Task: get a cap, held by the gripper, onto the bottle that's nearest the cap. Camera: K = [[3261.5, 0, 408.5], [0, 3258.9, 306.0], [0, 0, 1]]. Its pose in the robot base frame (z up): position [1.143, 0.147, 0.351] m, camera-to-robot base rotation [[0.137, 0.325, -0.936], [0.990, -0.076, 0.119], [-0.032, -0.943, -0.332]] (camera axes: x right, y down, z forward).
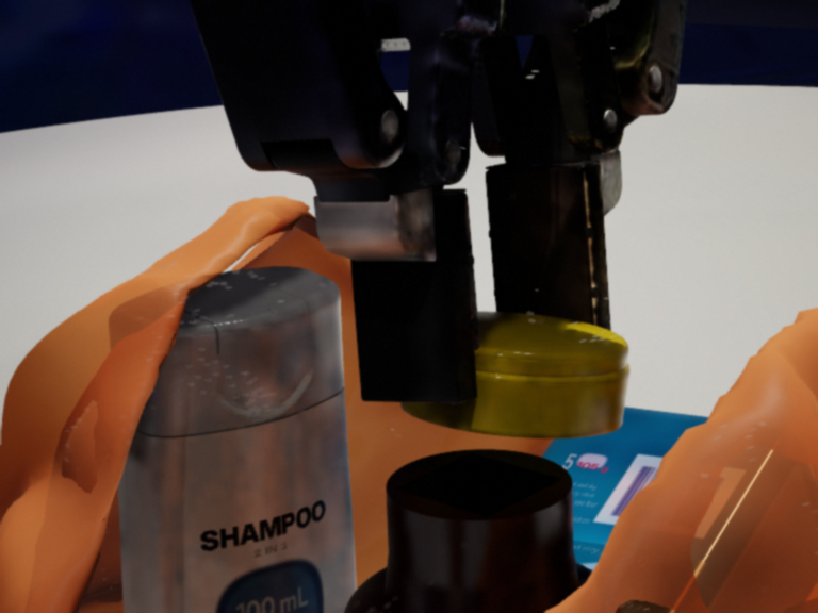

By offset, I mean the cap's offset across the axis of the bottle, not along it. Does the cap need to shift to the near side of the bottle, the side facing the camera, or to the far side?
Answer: near
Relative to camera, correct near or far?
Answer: Near
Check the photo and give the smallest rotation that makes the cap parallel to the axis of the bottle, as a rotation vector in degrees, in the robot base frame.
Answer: [8, 8, 0]
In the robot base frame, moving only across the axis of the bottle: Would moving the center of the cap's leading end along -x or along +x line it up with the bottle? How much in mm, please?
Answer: 15.0 mm +x
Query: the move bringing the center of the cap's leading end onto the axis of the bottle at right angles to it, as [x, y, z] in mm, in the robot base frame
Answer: [15.0, -8.5, 0.0]
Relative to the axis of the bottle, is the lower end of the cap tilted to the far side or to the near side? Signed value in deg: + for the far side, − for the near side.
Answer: -9
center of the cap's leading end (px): x=511, y=413
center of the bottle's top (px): x=479, y=484
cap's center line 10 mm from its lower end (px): x=516, y=358
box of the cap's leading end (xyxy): [400, 389, 622, 438]
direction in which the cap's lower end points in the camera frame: [-0.08, 0.98, 0.18]
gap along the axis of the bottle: 6.9 mm
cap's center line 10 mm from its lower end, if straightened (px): x=510, y=360
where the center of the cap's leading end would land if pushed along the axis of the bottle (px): x=512, y=448
